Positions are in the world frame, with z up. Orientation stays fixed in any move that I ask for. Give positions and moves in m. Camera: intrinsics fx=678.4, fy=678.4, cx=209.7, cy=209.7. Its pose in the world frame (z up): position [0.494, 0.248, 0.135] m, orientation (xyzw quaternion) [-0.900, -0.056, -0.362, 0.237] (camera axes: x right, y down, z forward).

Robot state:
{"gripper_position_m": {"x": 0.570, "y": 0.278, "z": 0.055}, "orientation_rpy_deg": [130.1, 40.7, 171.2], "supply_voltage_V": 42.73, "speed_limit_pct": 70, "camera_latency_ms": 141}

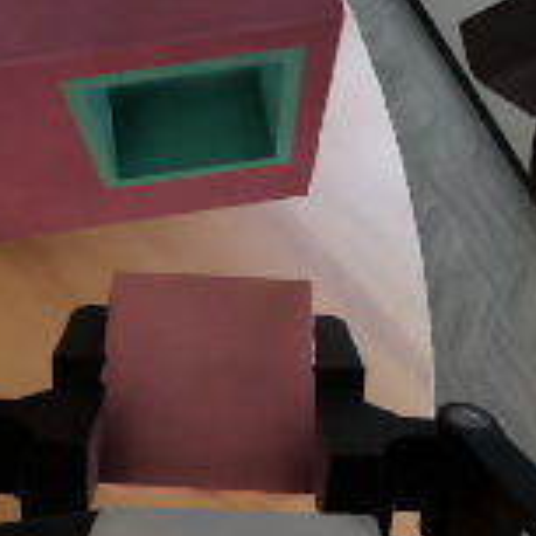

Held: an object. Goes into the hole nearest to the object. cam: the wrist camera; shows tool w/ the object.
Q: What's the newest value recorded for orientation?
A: [130.1, 40.7, 171.2]
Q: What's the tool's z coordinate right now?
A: 0.055
